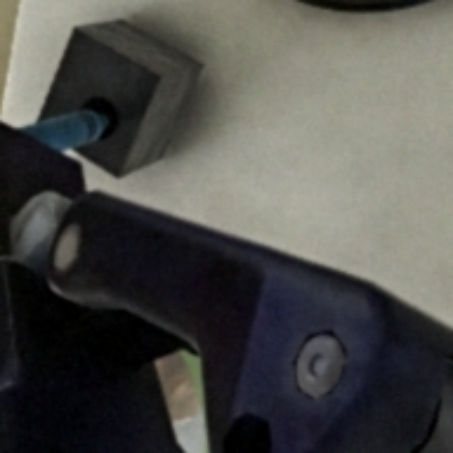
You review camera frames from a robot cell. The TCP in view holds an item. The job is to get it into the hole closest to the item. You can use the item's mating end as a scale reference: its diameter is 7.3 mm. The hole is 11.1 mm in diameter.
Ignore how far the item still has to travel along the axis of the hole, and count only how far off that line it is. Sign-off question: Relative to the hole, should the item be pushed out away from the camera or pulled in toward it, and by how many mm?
Out away from the camera, 1 mm
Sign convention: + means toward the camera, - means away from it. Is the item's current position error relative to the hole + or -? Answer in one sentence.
The error is +.
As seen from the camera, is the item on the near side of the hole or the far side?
near
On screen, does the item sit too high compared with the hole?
No
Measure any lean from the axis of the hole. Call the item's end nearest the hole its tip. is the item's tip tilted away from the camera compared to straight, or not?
yes
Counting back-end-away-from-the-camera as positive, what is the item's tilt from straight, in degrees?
-11 degrees
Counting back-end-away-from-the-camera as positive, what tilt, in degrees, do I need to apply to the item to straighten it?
11 degrees
